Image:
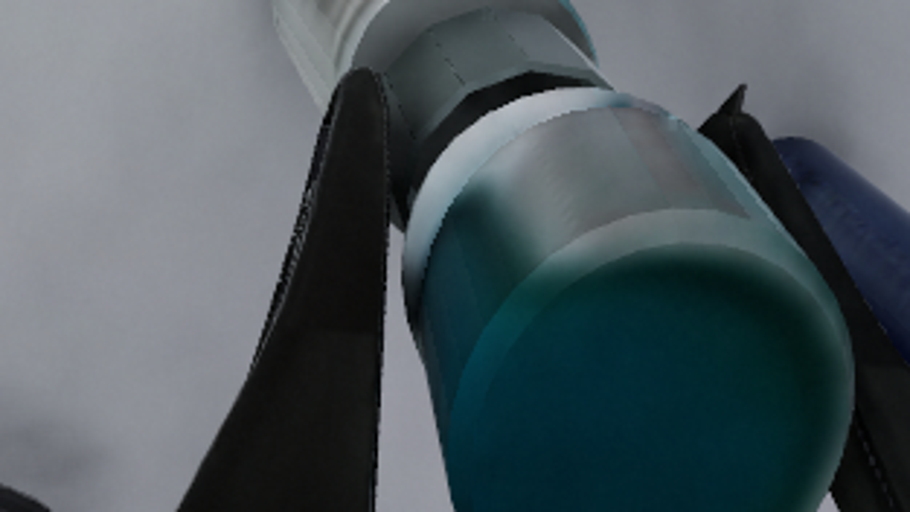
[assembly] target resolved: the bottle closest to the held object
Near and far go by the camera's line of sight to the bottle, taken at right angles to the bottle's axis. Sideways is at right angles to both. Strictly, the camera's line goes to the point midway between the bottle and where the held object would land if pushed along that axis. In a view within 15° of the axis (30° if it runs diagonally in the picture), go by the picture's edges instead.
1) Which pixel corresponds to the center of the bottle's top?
[528, 183]

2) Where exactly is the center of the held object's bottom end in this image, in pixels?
[576, 283]

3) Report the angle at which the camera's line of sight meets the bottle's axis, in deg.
33

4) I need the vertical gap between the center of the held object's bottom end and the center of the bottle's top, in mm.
19

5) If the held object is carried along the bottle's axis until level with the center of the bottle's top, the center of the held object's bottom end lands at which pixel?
[522, 192]

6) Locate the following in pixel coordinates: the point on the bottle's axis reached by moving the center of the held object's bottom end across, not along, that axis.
[584, 273]

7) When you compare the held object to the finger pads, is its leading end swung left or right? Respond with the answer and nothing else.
right
